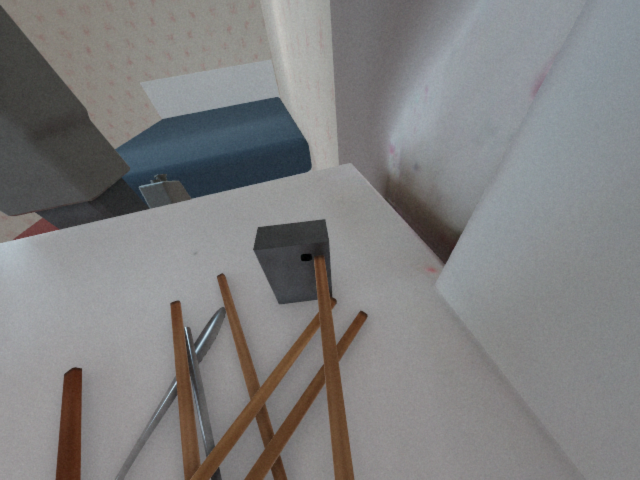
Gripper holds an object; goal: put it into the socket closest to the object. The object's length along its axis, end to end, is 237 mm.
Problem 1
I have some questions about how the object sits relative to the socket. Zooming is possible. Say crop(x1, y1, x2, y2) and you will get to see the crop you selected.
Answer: crop(260, 210, 360, 310)
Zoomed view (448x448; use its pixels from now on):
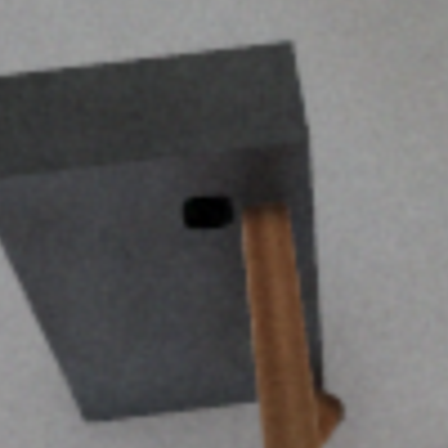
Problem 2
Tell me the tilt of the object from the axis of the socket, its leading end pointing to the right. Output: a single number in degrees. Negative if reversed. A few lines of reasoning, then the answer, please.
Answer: Leading end at (264, 213)
20 mm back along its center line: (277, 329)
If it were straight, that would be at (277, 319)
The difference has a component of 0.2 px to the right
At about 6.93 px/mm, that's 0.2 / 6.93 = 0.0 mm
Its rear end leans asin(0.0 / 20) = 0° that way
Answer: 0
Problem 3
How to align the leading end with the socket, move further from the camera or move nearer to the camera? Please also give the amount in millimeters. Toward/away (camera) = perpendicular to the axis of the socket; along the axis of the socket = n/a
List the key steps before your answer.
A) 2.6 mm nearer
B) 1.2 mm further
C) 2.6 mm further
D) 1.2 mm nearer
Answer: Leading end at (264, 213), socket at (207, 212)
Gap along the axis ≈ 3.4 mm
Pushed straight in, it lands at (262, 197)
Its miss has a component of 10.6 px nearer to the camera
Scale that way ≈ 4.05 px/mm
Offset = 10.6 / 4.05 = 2.6 mm
Answer: C
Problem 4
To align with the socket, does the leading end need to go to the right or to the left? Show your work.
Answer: Leading end at (264, 213), socket at (207, 212)
Gap along the axis ≈ 3.4 mm
Pushed straight in, it lands at (262, 197)
Its miss has a component of 56.4 px to the right
Scale that way ≈ 6.14 px/mm
Offset = 56.4 / 6.14 = 9.2 mm
Answer: Left
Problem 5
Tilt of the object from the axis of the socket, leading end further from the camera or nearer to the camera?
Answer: Nearer
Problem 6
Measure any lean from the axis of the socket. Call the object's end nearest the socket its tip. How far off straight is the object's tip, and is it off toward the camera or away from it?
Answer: 9°, toward the camera
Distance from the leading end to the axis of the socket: 9.6 mm
